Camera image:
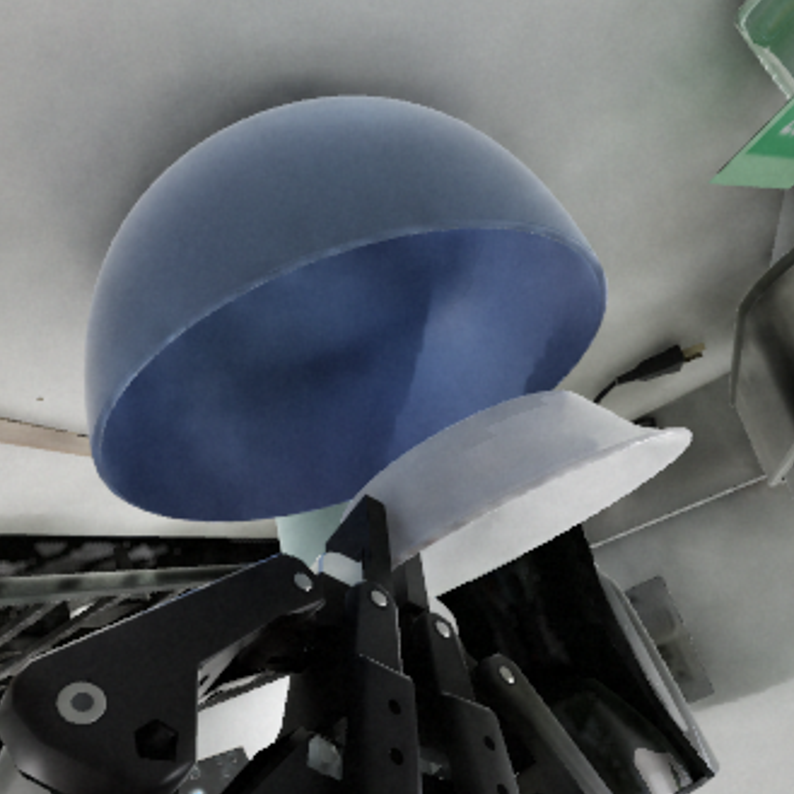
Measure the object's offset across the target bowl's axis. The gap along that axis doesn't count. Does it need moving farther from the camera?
No.

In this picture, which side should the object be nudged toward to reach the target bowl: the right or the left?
It should be nudged toward the left.

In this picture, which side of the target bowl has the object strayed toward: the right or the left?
It has strayed toward the right.

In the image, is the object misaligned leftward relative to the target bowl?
No

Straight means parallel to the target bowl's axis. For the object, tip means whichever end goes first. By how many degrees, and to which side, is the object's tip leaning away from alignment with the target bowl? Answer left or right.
6 degrees, left
